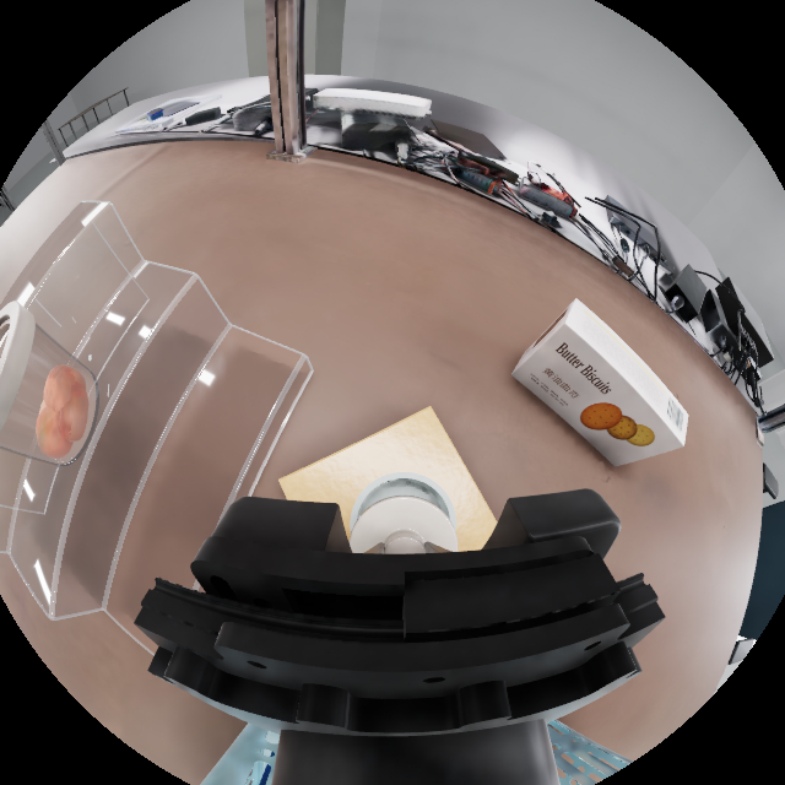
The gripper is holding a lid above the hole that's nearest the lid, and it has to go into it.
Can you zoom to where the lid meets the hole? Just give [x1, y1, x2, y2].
[270, 420, 470, 620]
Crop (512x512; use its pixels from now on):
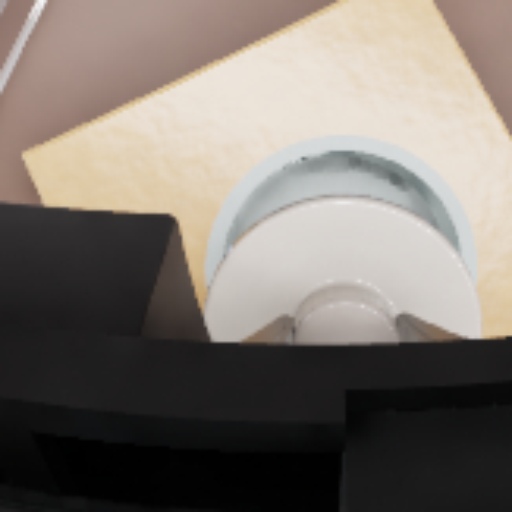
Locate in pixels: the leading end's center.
(342, 329)
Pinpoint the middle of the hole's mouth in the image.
(344, 269)
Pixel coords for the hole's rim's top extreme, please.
(344, 150)
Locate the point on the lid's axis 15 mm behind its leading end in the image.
(344, 340)
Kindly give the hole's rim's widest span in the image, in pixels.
241 px
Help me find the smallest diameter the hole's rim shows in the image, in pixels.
233 px
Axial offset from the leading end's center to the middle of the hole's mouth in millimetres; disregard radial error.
Can't tell exactly from nearly end-on: probably 26 to 48 mm. A side view would help.
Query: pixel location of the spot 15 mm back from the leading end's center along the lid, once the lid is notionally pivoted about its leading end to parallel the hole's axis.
(353, 338)
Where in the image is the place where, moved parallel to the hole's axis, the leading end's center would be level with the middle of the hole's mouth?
(322, 311)
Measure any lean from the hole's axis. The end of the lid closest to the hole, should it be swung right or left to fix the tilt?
It should be swung left.
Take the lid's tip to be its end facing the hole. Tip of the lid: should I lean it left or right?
Left.
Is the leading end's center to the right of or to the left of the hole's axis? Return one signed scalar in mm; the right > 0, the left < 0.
-6
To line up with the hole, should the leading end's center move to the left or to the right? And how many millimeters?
Right, 6 mm
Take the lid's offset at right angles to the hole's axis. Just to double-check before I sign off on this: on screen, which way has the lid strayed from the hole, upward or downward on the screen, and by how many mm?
Downward, 12 mm
